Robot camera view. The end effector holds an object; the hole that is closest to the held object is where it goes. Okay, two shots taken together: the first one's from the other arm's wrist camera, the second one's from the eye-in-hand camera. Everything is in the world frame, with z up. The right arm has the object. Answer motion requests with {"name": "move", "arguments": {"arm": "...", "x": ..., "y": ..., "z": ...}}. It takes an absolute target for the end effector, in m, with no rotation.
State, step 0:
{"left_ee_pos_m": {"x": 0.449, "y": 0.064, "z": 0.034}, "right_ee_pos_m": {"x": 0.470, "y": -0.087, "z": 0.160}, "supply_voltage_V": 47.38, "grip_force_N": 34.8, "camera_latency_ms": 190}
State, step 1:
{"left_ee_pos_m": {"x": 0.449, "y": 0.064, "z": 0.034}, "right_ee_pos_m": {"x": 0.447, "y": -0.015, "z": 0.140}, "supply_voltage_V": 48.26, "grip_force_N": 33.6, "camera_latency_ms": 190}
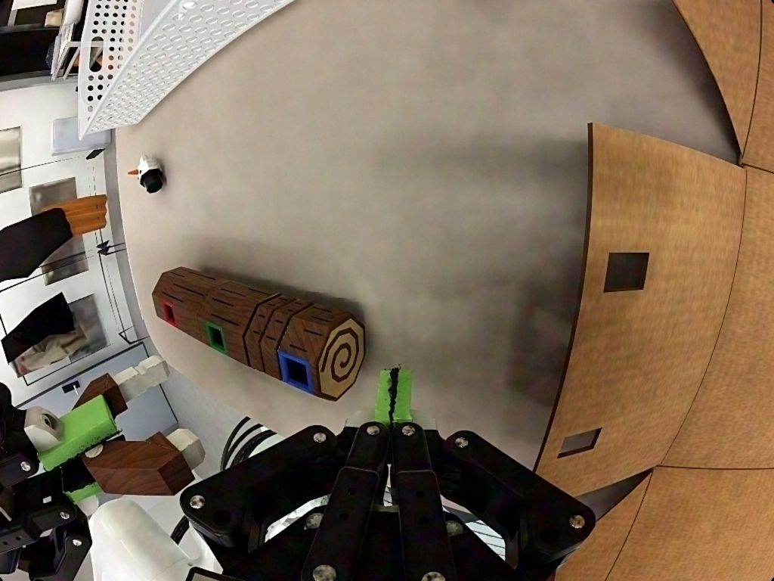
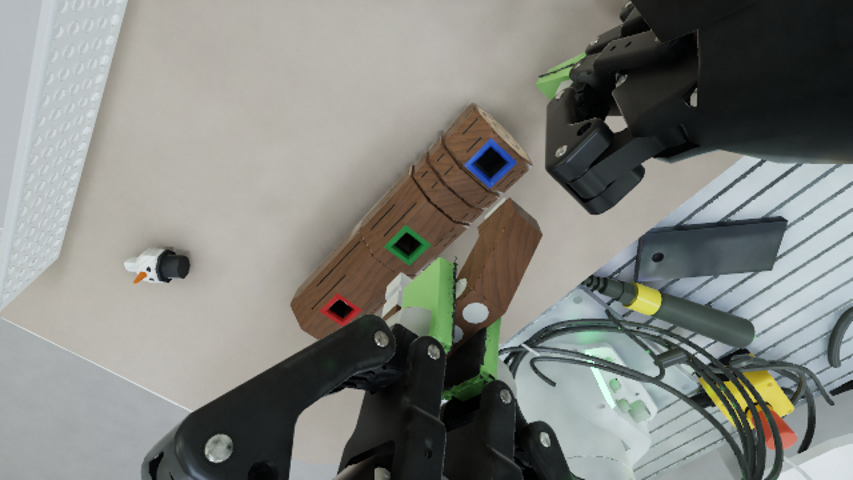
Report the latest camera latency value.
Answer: 190 ms
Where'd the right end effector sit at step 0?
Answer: {"x": 0.470, "y": -0.087, "z": 0.160}
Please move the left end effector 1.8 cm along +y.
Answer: {"name": "move", "arguments": {"arm": "left", "x": 0.449, "y": 0.082, "z": 0.034}}
